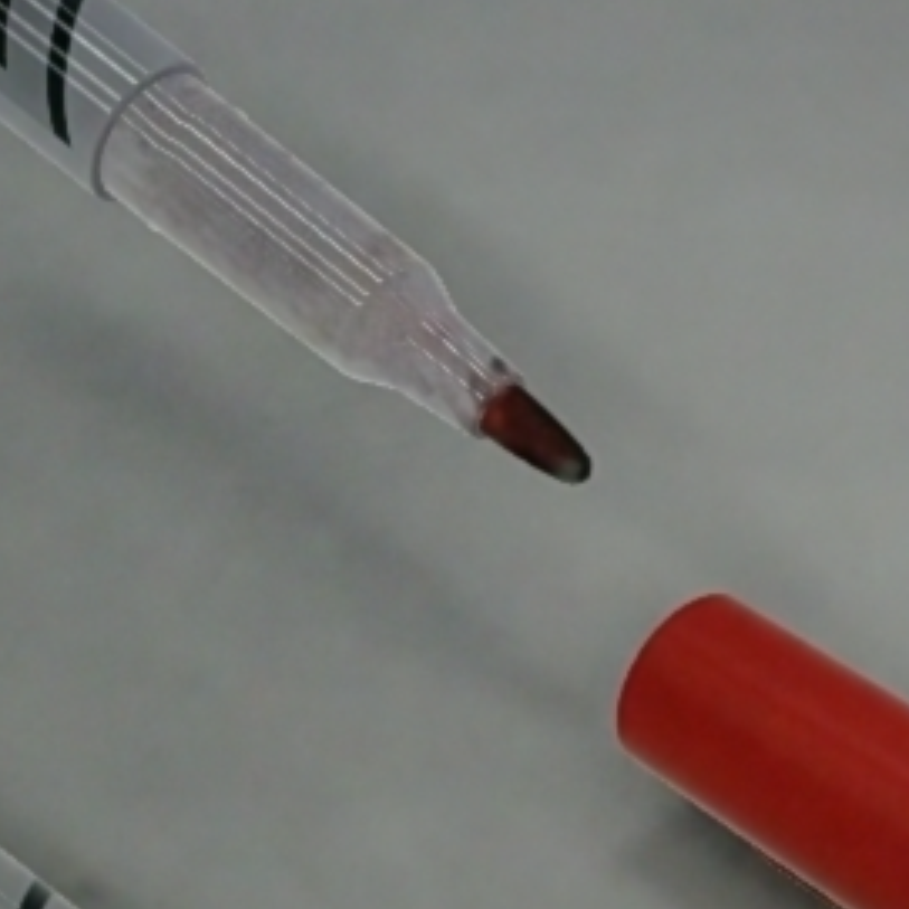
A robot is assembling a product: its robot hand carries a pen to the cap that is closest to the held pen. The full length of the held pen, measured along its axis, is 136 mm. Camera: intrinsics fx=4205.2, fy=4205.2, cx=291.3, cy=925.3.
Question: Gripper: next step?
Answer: Swing the pen's rear end 6 deg down in the image and 11 deg farther from the camera, pivoting on its leading end. Shift the pen 7 mm down in the image and 5 mm farther from the camera. Then slide it straight in.

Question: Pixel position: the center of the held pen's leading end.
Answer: [587, 477]

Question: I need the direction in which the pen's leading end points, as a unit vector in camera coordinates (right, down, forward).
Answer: [0.70, 0.61, -0.37]

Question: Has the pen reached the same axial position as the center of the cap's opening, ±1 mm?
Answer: no

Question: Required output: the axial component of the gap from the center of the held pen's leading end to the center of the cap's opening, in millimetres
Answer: 9 mm

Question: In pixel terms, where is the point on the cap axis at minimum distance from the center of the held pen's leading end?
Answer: [565, 601]

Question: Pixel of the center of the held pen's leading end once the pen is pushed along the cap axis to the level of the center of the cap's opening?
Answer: [704, 549]

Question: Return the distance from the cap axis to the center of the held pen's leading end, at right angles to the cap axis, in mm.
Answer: 8 mm
